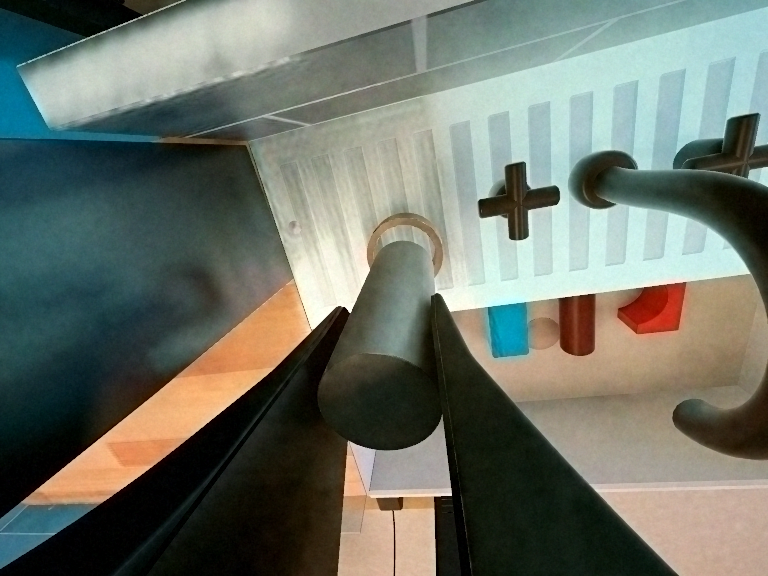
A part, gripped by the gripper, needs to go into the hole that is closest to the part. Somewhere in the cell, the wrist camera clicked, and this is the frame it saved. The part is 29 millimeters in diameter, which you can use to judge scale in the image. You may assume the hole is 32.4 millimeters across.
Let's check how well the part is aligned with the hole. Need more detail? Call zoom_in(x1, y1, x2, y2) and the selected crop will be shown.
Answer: zoom_in(290, 150, 580, 440)
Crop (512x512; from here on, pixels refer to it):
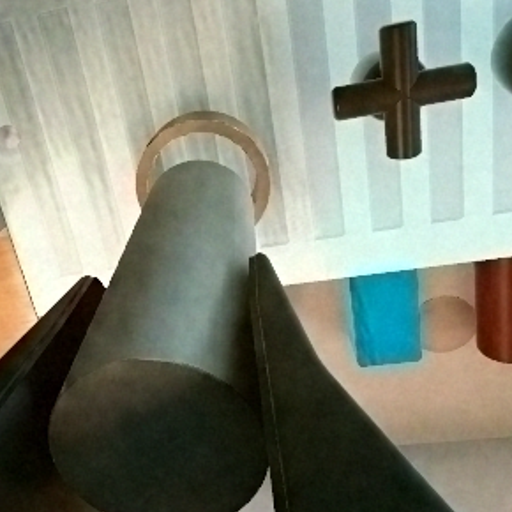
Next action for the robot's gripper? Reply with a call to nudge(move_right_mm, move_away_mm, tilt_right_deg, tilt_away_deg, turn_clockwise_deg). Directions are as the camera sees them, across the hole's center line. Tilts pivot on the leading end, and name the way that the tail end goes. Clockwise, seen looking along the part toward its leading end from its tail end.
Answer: nudge(-0.6, -1.4, 0, -1, 0)
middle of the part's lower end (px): [199, 211]
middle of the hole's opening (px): [202, 187]
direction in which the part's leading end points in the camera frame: [0.12, -0.40, 0.91]
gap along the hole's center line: 16.7 mm
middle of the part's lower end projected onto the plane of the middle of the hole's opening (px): [203, 192]
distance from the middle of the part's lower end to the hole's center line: 1.5 mm
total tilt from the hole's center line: 1 degree
